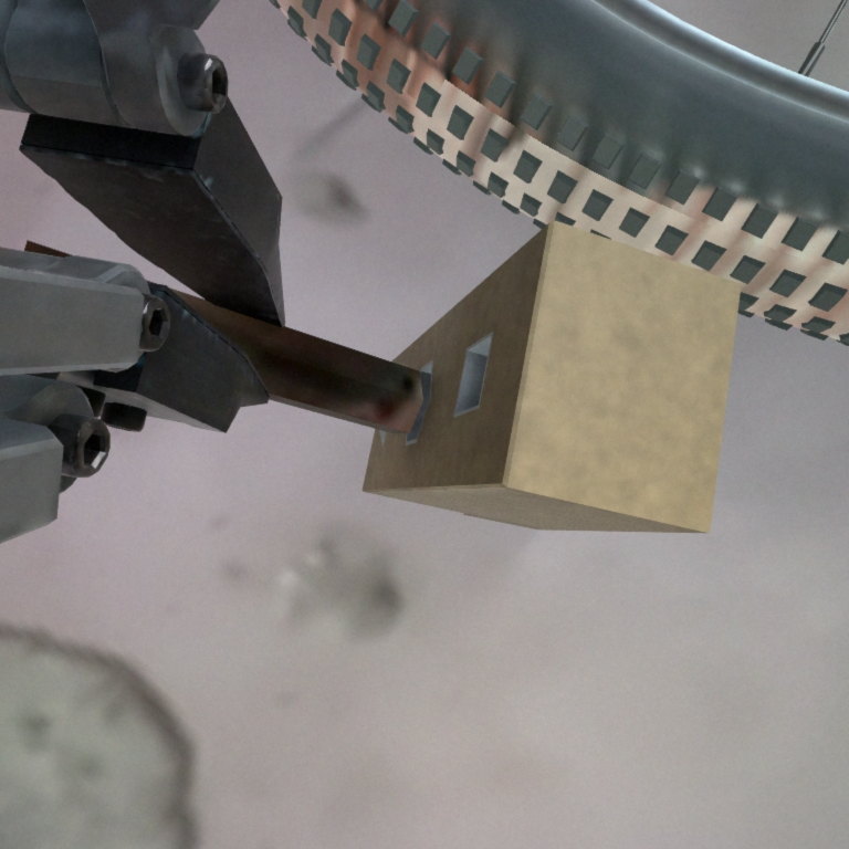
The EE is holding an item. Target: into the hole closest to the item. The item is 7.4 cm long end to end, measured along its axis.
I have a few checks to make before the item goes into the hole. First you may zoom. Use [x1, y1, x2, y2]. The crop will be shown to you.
[220, 280, 530, 590]
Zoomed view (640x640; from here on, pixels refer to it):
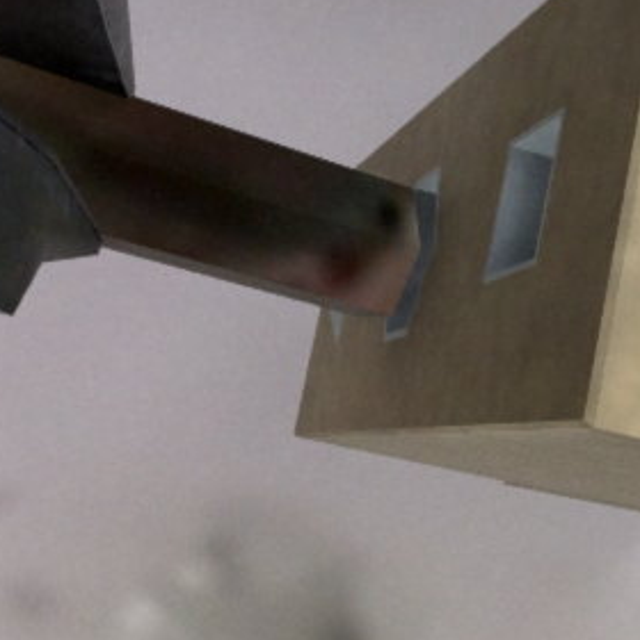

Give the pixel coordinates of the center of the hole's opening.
(411, 255)

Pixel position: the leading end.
(386, 253)

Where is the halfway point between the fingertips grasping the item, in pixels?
(89, 174)

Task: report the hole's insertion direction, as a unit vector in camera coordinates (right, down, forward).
[0.94, 0.23, 0.24]

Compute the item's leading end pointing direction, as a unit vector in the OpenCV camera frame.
[0.85, 0.21, 0.49]

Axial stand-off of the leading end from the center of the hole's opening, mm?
3 mm

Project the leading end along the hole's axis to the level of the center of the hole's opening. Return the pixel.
(410, 259)

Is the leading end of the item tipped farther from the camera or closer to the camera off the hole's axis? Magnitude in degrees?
15° farther

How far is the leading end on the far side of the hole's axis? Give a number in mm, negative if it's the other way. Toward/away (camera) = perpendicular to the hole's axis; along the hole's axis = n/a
0
